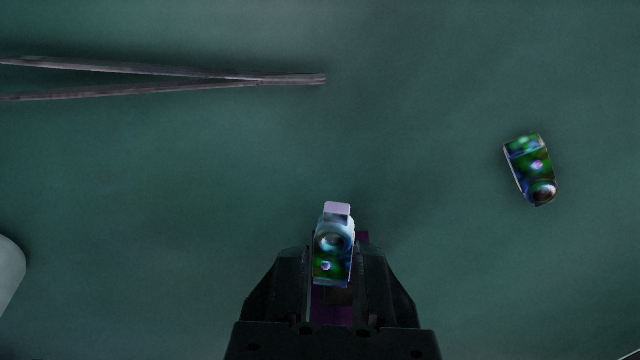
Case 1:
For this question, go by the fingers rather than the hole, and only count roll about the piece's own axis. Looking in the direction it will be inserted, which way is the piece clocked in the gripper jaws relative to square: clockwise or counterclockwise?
Clockwise
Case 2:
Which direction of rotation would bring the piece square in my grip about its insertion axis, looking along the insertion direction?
Counterclockwise
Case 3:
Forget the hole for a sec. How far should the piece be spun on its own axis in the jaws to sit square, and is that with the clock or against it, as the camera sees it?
6 degrees against the clock
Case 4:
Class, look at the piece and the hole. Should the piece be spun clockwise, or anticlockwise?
anticlockwise
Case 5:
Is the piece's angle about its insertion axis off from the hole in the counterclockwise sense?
No.
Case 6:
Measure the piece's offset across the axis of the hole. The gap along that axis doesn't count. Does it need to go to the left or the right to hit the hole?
right
